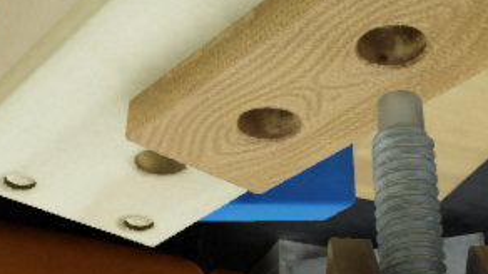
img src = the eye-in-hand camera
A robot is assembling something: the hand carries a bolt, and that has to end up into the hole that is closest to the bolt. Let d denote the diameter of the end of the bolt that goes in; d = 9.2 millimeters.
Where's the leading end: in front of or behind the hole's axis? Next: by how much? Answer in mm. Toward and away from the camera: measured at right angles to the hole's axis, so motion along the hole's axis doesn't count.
1.8 mm behind
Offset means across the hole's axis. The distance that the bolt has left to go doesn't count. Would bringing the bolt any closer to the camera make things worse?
No
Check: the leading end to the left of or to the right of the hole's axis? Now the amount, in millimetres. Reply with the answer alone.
0.4 mm right
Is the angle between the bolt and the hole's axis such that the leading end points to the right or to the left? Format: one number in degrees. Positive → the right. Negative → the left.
0
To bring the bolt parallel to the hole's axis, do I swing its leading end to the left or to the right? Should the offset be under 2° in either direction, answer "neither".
neither
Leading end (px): (398, 101)
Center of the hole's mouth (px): (392, 47)
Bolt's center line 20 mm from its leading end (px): (406, 196)
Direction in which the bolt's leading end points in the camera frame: [0.04, -0.83, 0.55]
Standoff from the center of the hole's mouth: 11.2 mm
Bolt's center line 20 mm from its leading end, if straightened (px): (407, 196)
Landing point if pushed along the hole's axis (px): (394, 52)
